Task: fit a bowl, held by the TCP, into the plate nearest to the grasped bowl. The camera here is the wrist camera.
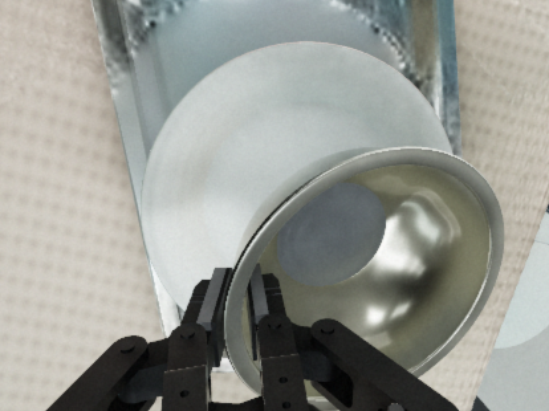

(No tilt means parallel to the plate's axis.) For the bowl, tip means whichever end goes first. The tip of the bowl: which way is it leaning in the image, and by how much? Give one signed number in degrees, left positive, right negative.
9°
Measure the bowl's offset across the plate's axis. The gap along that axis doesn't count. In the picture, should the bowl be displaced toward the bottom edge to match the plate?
No
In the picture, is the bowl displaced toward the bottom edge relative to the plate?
Yes
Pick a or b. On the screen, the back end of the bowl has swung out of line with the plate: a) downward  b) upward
a
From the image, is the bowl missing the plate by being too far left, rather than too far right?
No
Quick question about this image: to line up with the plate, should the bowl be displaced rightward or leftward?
It should be displaced leftward.
